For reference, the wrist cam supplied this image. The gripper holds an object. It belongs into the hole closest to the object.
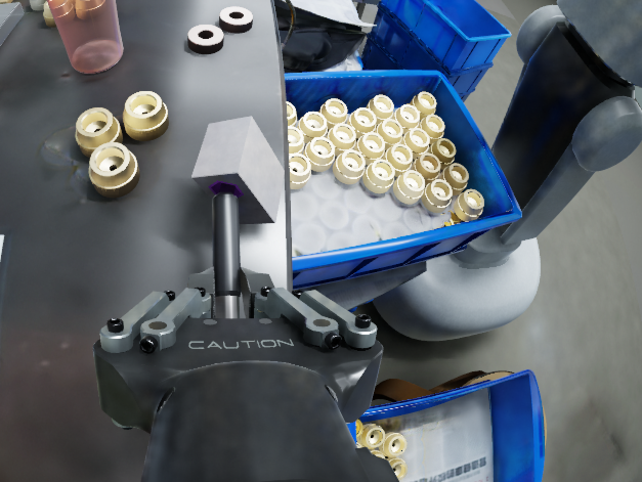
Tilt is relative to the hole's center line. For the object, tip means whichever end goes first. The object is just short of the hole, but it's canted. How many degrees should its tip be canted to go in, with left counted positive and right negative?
-15°

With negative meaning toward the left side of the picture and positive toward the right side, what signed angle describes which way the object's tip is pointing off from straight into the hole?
-15°

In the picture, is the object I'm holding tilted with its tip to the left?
Yes

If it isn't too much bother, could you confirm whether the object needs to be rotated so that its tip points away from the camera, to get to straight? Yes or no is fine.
Yes

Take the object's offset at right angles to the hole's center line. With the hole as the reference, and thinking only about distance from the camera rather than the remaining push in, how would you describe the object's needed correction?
Closer to the camera

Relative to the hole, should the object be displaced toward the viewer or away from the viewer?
Toward the viewer

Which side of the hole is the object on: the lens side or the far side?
the far side
